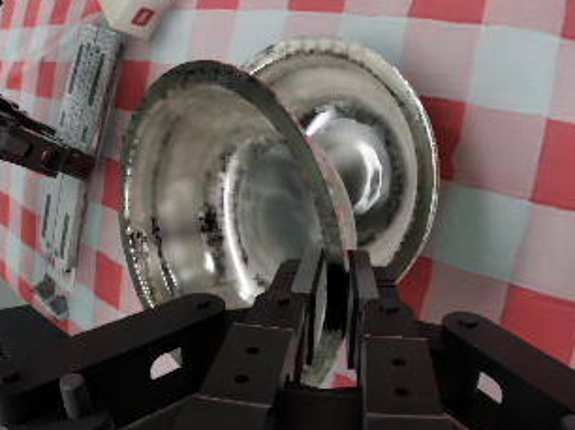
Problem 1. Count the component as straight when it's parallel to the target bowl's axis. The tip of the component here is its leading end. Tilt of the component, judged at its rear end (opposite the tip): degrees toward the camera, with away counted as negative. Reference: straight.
-10°
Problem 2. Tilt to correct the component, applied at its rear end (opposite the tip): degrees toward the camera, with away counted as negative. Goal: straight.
10°
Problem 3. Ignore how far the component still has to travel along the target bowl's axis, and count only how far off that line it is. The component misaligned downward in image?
Yes
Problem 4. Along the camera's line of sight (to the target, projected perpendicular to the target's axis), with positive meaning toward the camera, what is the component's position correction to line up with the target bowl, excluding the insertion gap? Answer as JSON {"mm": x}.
{"mm": -3.3}
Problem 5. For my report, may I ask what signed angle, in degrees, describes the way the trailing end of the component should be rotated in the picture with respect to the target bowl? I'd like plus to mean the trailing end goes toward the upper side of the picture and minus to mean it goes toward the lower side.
+6°
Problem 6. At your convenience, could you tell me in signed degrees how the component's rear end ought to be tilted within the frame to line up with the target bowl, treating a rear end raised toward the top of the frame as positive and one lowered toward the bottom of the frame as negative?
+6°
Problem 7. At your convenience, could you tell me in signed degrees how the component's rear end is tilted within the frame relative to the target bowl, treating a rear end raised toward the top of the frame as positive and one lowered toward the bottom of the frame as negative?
-6°
